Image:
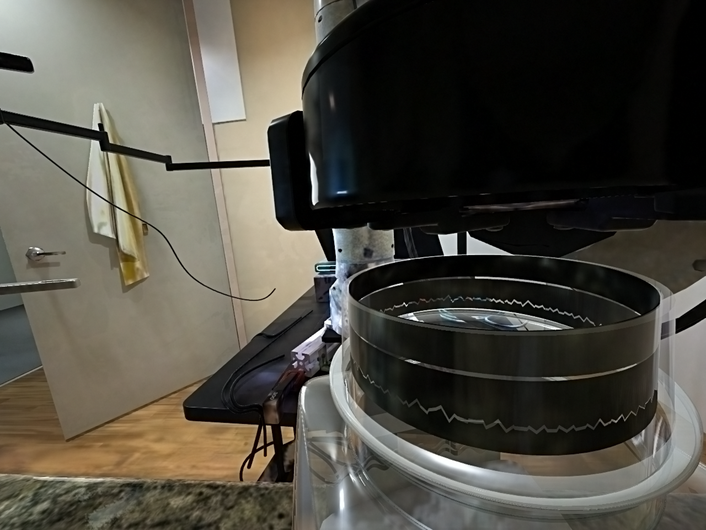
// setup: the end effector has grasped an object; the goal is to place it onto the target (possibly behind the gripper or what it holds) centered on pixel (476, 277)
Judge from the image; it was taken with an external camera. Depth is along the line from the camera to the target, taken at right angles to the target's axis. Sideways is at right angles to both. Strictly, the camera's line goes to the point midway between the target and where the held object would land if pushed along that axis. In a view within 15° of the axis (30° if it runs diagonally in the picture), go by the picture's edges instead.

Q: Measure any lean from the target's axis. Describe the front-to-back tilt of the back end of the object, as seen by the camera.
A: Leaning away from the camera
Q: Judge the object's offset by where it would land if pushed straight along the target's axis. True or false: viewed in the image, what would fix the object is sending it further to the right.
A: True
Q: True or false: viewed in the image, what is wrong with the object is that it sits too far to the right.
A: False
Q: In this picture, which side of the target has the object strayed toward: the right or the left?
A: It has strayed toward the left.
